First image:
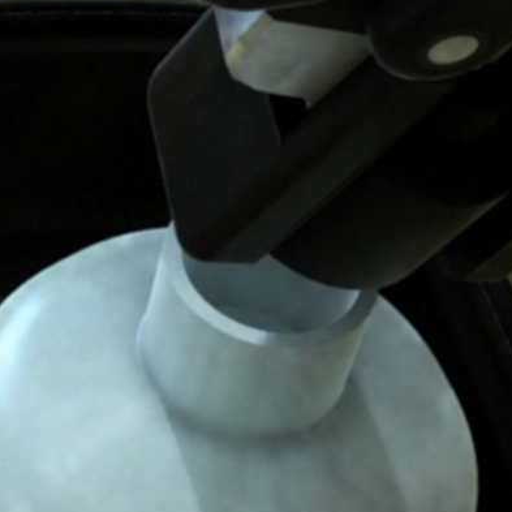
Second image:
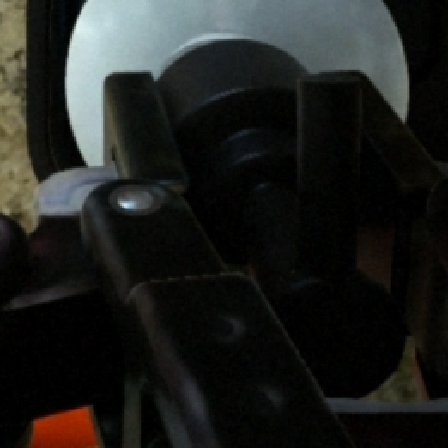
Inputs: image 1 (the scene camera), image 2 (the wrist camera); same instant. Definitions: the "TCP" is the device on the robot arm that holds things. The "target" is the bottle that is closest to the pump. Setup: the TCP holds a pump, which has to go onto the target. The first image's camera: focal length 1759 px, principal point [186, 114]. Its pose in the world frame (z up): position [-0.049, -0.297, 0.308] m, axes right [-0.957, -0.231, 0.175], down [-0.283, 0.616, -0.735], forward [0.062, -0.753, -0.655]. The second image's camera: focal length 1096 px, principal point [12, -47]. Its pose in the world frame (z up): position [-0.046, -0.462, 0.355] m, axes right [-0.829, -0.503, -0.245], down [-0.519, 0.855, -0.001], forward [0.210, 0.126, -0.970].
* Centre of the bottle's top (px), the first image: [271, 262]
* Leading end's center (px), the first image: [320, 174]
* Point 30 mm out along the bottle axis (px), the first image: [335, 54]
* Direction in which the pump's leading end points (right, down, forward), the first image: [-0.47, 0.51, 0.72]
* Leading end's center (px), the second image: [232, 121]
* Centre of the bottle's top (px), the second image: [218, 111]
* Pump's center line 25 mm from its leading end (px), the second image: [268, 203]
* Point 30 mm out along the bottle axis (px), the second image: [205, 141]
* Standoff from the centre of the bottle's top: 12.8 mm
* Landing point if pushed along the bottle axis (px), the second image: [236, 110]
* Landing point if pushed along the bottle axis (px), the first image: [294, 257]
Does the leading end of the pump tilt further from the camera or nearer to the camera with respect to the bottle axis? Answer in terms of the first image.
Further
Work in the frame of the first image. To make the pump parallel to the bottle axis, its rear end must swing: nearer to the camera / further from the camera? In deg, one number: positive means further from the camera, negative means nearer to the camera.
+7
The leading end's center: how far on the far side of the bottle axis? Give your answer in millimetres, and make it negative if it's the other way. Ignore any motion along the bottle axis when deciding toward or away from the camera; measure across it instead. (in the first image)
+1.8
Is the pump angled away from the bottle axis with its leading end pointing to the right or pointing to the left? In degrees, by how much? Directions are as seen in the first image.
21° left
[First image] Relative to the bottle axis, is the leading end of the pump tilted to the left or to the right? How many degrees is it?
21° left
